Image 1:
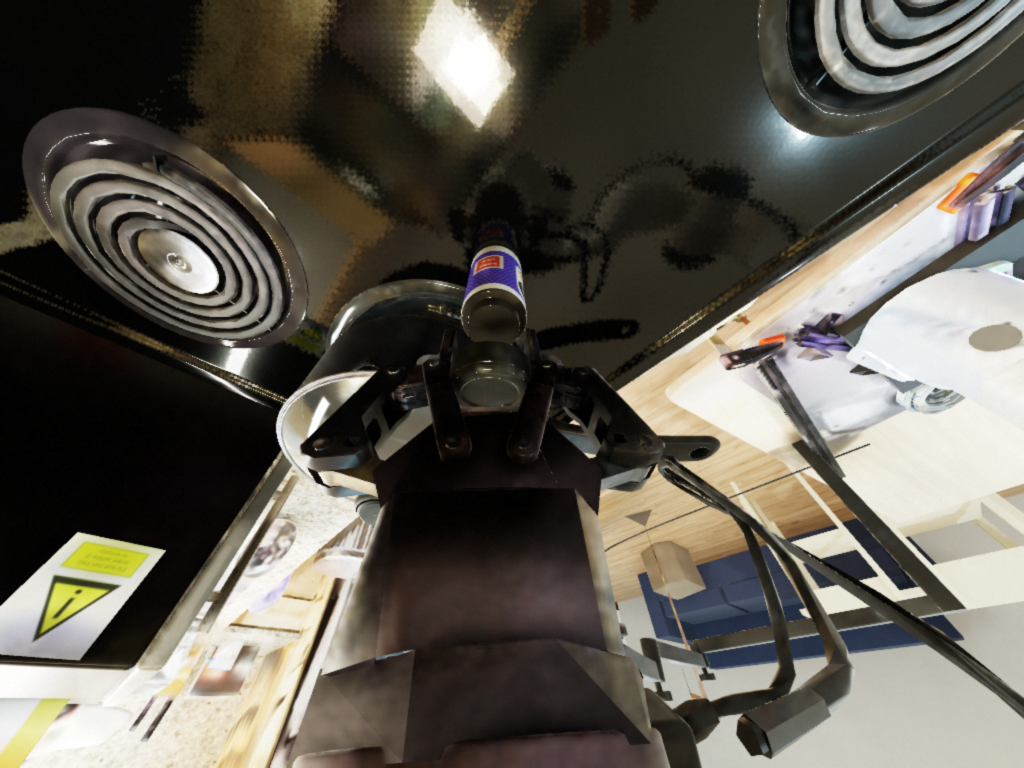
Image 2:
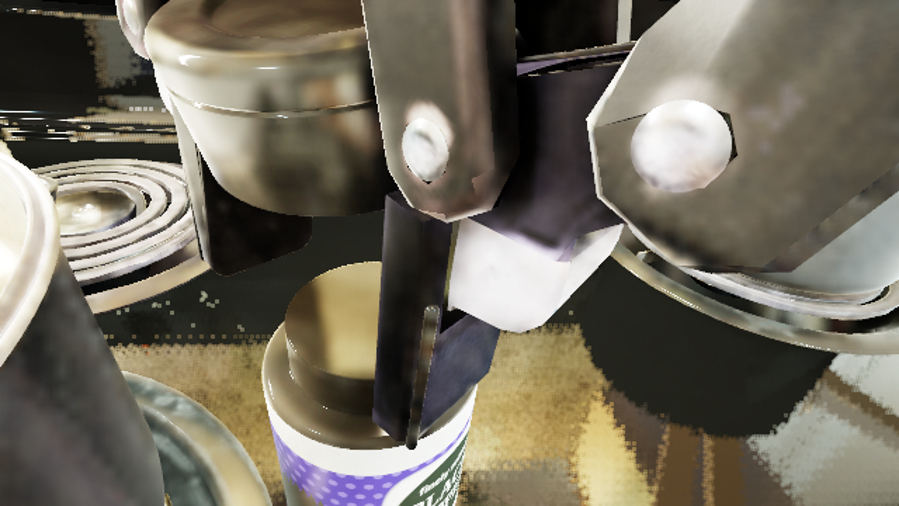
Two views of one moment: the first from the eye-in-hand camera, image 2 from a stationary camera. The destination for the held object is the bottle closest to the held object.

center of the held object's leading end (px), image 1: [491, 366]
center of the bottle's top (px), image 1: [493, 329]
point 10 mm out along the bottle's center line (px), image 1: [493, 337]
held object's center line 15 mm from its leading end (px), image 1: [490, 389]
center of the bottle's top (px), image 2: [375, 310]
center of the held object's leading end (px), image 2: [363, 122]
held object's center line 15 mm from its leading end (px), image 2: [338, 15]
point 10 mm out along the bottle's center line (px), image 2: [375, 269]
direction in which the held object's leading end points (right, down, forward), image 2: [0.08, 0.70, 0.71]
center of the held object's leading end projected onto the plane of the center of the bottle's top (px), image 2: [365, 313]
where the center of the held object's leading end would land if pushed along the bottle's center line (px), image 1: [492, 331]
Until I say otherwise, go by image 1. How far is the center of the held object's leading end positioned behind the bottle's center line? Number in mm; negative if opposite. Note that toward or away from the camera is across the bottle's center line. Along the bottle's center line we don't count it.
2.1
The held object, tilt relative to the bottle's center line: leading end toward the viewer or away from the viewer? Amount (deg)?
toward, 15.2 deg
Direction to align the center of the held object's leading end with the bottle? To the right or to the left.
right
